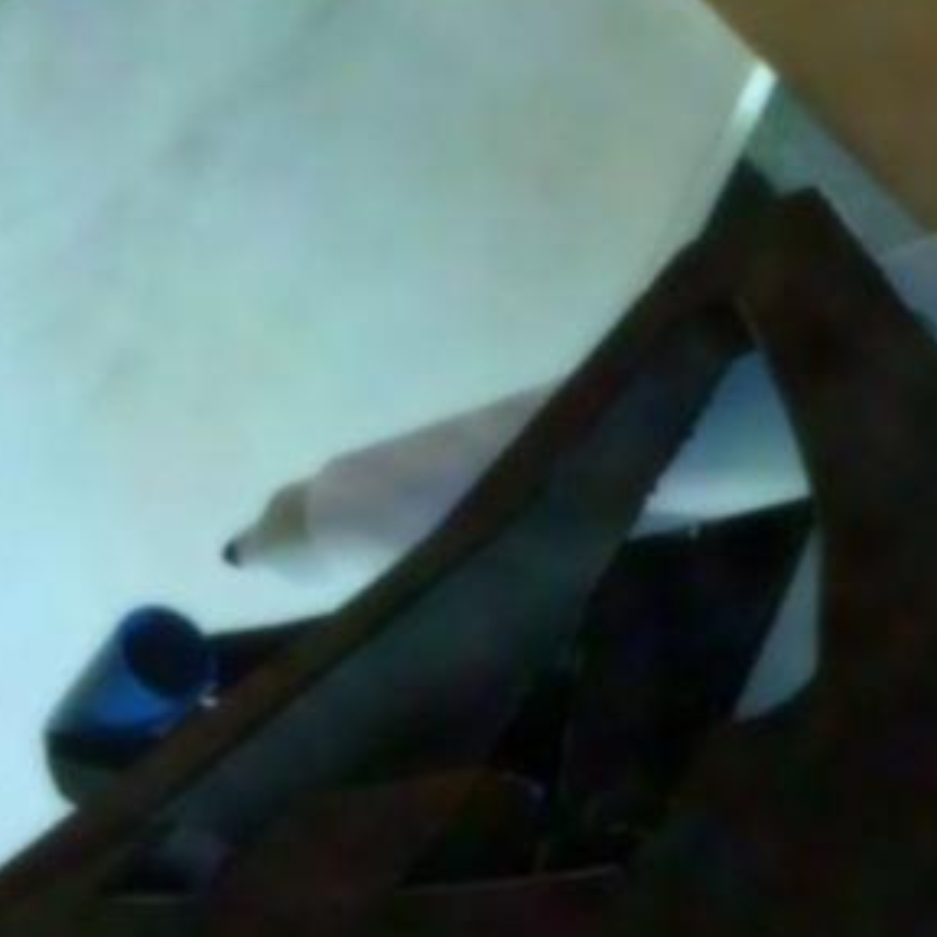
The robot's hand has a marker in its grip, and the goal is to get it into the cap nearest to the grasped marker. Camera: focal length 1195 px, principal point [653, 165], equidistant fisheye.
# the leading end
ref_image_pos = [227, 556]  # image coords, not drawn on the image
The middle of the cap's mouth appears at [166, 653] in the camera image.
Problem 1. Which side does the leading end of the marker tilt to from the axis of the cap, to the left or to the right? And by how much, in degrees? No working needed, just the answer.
18 degrees left

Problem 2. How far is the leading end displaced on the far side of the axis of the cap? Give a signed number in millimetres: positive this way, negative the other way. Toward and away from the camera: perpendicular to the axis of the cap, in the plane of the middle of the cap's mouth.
1.8

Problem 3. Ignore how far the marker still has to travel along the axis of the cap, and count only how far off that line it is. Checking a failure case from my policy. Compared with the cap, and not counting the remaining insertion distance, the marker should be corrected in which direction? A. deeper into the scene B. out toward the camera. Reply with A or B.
B

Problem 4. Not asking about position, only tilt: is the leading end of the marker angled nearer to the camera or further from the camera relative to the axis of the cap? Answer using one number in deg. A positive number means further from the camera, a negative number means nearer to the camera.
10

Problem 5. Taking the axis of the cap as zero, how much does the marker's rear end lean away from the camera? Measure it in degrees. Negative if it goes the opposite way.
-10
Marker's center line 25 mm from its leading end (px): [347, 525]
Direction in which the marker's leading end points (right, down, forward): [-0.78, 0.36, 0.51]
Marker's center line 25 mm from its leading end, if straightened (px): [319, 452]
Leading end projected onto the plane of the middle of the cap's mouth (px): [158, 632]
